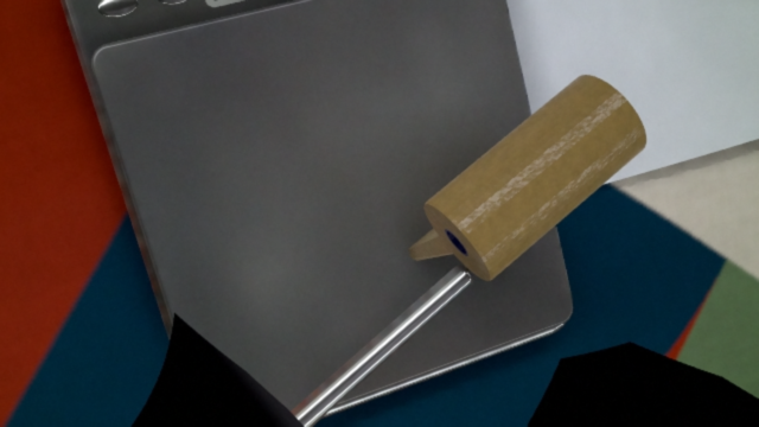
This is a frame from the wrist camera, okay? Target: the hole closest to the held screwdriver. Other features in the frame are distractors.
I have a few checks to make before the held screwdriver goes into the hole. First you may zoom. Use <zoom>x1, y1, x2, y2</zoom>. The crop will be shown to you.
<zoom>330, 190, 520, 380</zoom>
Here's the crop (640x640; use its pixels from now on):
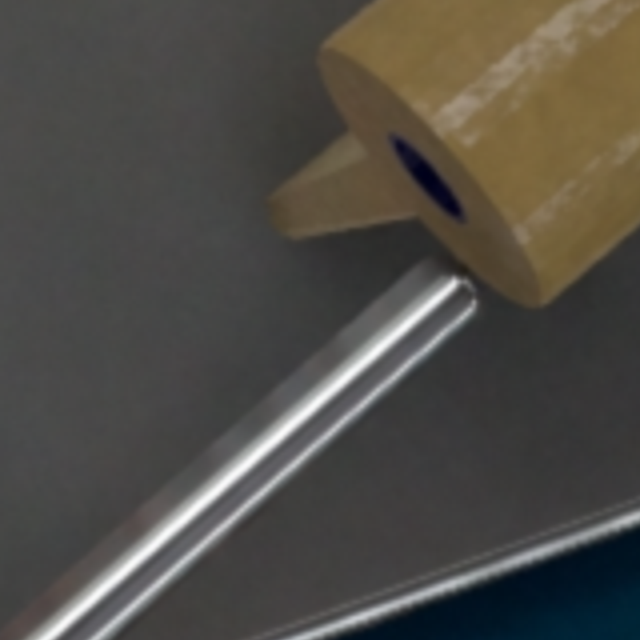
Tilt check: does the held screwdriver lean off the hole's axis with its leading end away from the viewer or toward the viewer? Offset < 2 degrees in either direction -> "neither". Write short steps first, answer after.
If it were straight, the held screwdriver would be seen about 79° from end-on
It's seen about 79° from end-on
Its rear end leans 79 - 79 = 0°
Answer: neither
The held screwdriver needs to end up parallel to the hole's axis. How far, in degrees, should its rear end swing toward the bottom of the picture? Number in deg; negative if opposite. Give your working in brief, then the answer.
Leading end at [466, 275]
20 mm back along its center line: [186, 523]
If it were straight, that would be at [181, 517]
The difference has a component of 7.0 px toward the bottom of the picture
At about 19.18 px/mm, that's 7.0 / 19.18 = 0.4 mm
Its rear end leans asin(0.4 / 20) = 1° that way, so its leading end points toward the top of the picture
Answer: -1
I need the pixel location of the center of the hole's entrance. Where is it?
[427, 178]
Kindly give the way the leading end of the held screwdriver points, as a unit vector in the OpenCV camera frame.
[0.75, -0.64, 0.16]
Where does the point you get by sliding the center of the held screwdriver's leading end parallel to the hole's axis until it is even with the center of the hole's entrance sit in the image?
[487, 257]
